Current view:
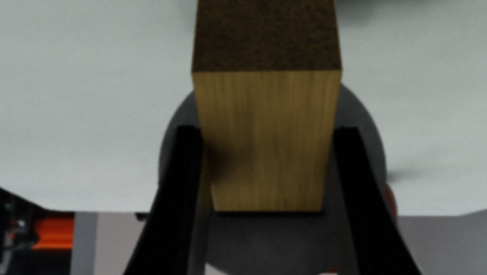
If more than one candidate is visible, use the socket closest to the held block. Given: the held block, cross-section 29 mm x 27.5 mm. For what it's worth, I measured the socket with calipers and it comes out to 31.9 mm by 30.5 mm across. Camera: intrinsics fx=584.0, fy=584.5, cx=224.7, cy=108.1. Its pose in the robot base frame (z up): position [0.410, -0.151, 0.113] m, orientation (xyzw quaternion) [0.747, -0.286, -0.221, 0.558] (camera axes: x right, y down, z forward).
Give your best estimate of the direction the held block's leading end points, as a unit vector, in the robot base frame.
[-0.58, -0.74, 0.35]
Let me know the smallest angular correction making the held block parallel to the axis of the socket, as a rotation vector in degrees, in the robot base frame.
[16, -13, 0]
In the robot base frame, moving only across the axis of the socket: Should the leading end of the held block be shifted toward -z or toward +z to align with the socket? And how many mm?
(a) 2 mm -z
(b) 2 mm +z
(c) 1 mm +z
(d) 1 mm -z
a
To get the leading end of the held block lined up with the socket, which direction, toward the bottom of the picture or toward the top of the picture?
Up
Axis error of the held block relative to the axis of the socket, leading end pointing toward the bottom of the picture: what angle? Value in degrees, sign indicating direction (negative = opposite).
20
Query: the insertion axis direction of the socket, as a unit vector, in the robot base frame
[-0.62, -0.79, 0.00]
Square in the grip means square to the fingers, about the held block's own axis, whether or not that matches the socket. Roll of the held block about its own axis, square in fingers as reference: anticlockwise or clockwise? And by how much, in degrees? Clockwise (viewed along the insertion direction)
1° clockwise
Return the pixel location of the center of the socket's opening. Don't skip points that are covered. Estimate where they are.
[270, 165]
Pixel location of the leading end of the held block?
[267, 166]
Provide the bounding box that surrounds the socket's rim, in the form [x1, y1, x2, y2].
[216, 115, 327, 217]
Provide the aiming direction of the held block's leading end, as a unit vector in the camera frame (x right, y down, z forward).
[0.06, 0.59, 0.80]
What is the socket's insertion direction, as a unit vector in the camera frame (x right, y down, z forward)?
[0.07, 0.28, 0.96]
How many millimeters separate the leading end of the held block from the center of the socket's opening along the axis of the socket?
Unclear from nearly end-on: roughly 0 to 18 mm. A side view would settle it.
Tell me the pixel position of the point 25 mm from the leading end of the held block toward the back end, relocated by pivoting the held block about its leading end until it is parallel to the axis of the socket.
[266, 148]
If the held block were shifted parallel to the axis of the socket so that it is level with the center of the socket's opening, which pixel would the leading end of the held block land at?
[267, 171]
